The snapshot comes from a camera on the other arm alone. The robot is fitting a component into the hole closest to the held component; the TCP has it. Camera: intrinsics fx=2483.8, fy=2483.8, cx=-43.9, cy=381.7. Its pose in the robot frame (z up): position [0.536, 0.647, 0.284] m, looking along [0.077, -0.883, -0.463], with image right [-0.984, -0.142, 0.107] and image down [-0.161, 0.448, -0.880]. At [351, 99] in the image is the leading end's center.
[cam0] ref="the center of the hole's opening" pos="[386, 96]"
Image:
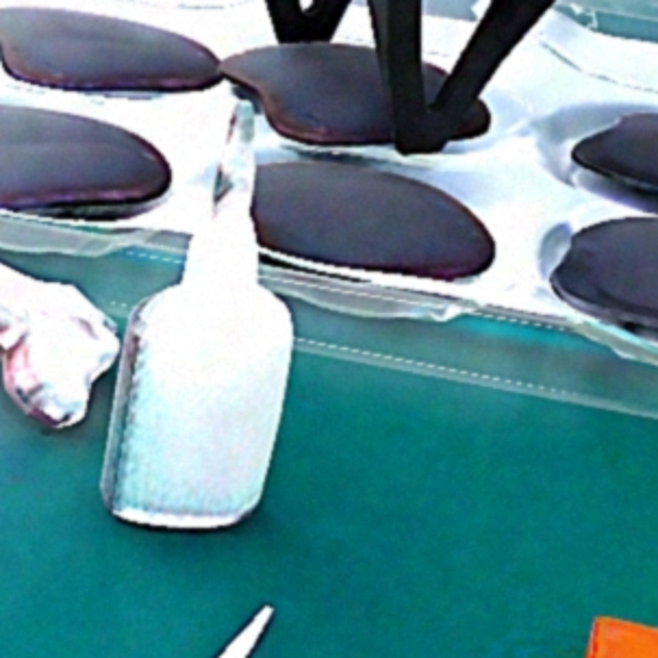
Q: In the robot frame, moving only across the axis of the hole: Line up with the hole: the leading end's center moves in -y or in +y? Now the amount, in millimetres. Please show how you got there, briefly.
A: Move right ≈ 10.5 mm, along [-1.00, 0.07, 0.00]
Move away from the camera ≈ 24.1 mm, along [-0.07, -1.00, 0.00]
y: 10.5 × 0.07 + 24.1 × -1.0 = -23.4 mm
So: -y, 23.4 mm
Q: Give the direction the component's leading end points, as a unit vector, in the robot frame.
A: [-0.02, -0.02, -1.00]
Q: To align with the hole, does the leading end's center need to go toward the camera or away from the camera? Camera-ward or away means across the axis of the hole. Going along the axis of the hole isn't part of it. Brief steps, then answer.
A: Leading end at [351, 99], hole at [386, 96]
Gap along the axis ≈ 5.4 mm
Pushed straight in, it lands at [348, 116]
Its miss has a component of 26.3 px toward the camera
Scale that way ≈ 1.09 px/mm
Offset = 26.3 / 1.09 = 24.1 mm
So: Away
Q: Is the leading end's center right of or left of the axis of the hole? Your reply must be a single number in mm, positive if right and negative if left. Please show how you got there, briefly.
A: Leading end at [351, 99], hole at [386, 96]
Gap along the axis ≈ 5.4 mm
Pushed straight in, it lands at [348, 116]
Its miss has a component of 33.7 px left
Scale that way ≈ 3.21 px/mm
Offset = 33.7 / 3.21 = 10.5 mm
So: -10.5
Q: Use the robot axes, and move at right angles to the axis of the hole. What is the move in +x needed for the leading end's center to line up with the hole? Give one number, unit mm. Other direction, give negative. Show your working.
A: Move right ≈ 10.5 mm, along [-1.00, 0.07, 0.00]
Move away from the camera ≈ 24.1 mm, along [-0.07, -1.00, 0.00]
x: 10.5 × -1.0 + 24.1 × -0.07 = -12.2 mm
So: -12.2
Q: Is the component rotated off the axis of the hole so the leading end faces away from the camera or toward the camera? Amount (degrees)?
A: Away, 1 degree
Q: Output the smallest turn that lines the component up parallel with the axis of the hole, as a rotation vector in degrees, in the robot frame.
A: [1, -1, 0]
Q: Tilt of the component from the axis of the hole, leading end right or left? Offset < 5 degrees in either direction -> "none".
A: none
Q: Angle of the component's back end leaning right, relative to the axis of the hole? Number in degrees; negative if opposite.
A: -1
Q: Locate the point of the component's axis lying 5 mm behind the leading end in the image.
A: [353, 84]
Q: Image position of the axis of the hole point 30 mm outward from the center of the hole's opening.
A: [404, 6]
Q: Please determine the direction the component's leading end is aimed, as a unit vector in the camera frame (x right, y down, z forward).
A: [-0.08, 0.87, 0.48]
